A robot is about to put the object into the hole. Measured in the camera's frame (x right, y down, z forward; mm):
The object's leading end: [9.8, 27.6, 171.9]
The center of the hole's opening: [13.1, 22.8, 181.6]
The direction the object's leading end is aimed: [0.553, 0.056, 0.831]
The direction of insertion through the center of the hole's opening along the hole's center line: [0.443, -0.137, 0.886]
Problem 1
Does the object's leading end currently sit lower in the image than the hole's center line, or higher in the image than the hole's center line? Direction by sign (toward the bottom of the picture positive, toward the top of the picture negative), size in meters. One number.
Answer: 0.0033
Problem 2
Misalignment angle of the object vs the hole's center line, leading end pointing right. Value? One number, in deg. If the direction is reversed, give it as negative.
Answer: 8
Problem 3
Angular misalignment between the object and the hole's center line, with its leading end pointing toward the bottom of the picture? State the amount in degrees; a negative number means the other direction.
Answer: 10
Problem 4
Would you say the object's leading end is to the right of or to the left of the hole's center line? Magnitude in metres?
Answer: Right, 0.0016 m
